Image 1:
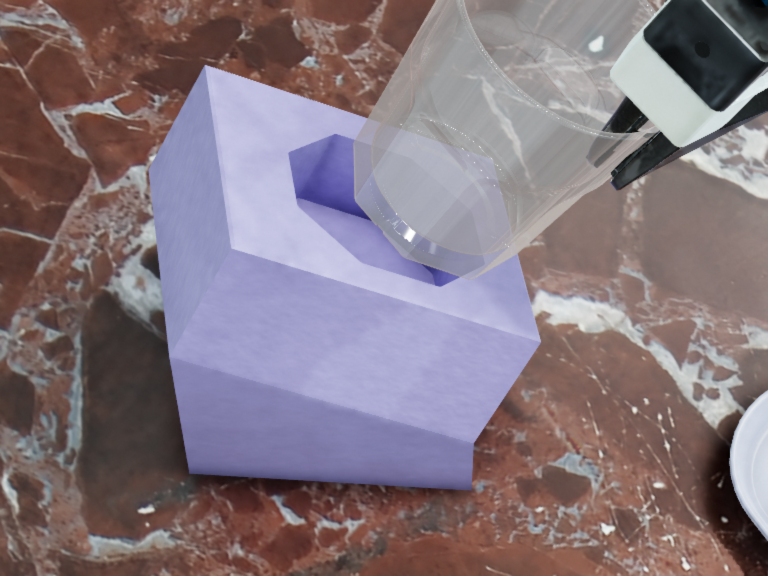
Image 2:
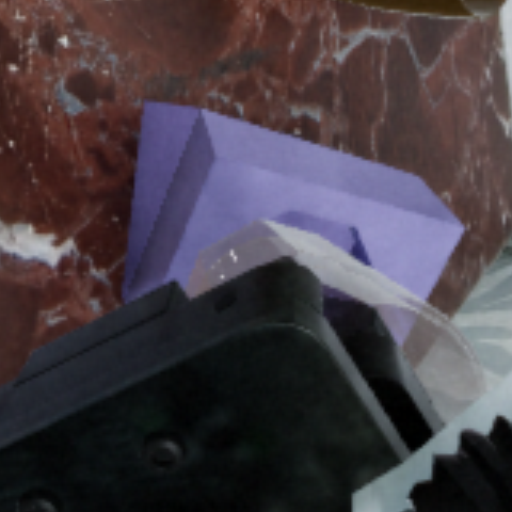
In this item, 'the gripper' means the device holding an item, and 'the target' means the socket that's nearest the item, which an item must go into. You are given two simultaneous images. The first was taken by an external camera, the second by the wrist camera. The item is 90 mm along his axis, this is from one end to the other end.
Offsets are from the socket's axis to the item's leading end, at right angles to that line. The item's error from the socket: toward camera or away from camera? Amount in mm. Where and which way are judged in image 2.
Toward camera, 7.8 mm.

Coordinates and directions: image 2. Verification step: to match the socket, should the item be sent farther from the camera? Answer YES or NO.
YES

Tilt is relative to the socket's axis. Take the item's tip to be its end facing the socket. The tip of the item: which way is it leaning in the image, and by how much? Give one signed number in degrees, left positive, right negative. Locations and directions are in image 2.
7.1°

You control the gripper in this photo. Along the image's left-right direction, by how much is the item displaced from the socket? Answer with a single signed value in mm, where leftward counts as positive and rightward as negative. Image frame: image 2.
+11.3 mm

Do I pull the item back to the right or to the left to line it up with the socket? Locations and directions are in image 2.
right

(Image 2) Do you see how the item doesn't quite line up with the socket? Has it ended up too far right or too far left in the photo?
It's ended up too far left.

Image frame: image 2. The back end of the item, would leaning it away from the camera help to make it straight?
Yes
